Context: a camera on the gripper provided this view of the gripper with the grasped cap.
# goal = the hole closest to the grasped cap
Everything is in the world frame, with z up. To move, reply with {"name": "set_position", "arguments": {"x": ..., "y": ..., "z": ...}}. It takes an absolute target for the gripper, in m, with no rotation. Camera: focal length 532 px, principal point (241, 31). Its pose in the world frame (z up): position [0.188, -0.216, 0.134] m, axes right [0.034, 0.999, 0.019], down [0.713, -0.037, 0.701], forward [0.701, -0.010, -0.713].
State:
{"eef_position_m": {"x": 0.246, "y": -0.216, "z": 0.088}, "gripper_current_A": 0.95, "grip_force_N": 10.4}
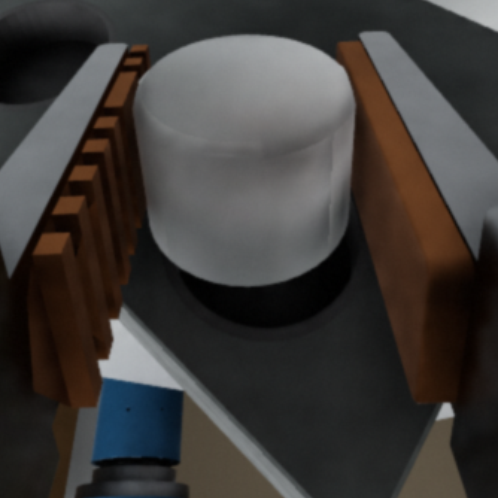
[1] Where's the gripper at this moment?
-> {"x": 0.246, "y": -0.216, "z": 0.088}
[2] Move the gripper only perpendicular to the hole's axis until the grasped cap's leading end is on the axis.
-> {"name": "set_position", "arguments": {"x": 0.246, "y": -0.214, "z": 0.087}}
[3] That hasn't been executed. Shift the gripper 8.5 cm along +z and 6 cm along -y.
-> {"name": "set_position", "arguments": {"x": 0.246, "y": -0.276, "z": 0.173}}
